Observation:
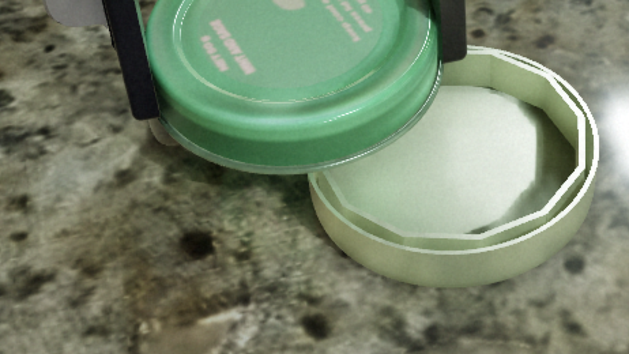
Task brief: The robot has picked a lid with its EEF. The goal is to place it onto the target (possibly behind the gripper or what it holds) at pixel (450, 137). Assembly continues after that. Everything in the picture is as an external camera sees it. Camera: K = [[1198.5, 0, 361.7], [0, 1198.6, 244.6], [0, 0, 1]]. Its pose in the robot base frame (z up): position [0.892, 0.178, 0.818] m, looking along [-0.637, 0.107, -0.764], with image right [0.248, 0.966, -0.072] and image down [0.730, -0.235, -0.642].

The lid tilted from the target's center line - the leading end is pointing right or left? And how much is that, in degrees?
left, 1°

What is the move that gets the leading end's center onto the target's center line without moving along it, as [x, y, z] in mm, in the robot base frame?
[33.8, 29.3, 0.0]

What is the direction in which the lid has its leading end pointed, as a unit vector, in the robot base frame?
[-0.02, -0.01, -1.00]

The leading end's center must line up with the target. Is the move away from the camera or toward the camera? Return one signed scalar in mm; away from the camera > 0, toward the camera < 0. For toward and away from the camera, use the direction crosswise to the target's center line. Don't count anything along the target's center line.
-27.5

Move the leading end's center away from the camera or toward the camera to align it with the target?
toward

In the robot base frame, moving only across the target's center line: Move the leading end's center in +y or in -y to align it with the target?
+y
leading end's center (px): (295, 67)
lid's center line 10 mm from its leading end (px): (291, 35)
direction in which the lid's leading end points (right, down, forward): [0.05, 0.63, 0.77]
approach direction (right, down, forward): [0.07, 0.64, 0.76]
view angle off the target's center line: 45°
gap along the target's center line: 1.4 mm
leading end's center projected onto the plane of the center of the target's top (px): (296, 71)
